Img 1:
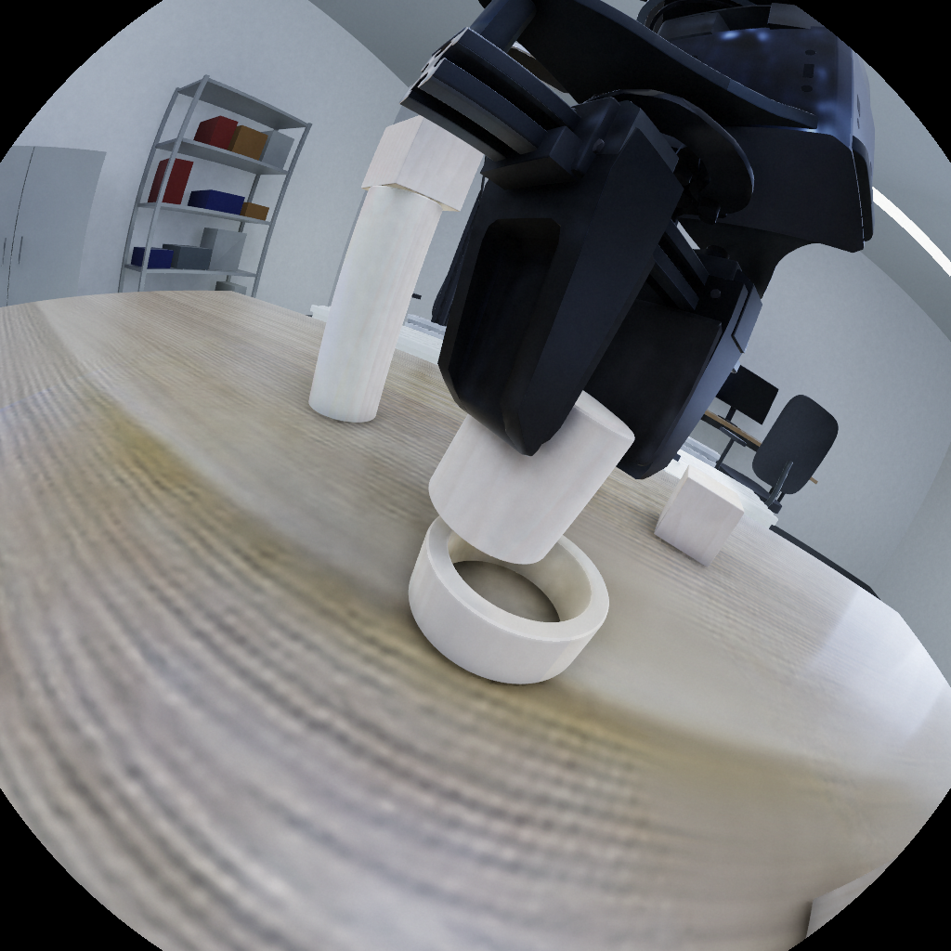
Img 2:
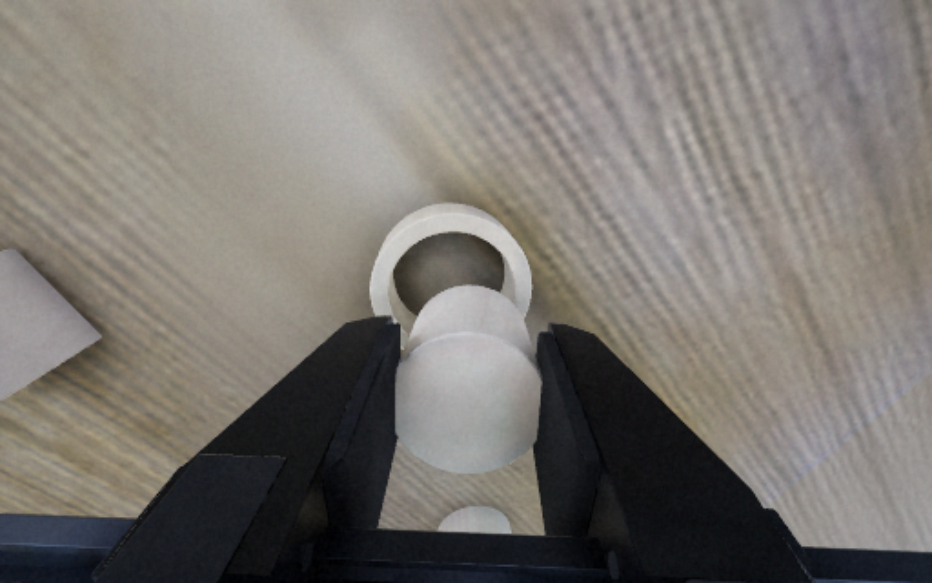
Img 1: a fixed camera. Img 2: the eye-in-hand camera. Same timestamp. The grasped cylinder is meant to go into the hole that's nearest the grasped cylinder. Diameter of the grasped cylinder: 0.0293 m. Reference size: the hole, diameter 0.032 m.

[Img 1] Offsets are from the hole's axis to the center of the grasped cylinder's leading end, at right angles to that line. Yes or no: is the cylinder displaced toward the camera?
No
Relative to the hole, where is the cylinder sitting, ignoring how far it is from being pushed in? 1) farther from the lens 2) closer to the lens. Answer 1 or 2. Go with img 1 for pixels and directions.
1
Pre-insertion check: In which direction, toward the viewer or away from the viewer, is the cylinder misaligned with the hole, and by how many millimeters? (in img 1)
Away from the viewer, 3.8 mm
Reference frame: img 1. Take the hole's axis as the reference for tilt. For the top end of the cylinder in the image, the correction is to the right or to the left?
left
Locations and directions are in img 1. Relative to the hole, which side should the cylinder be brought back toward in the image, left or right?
Right
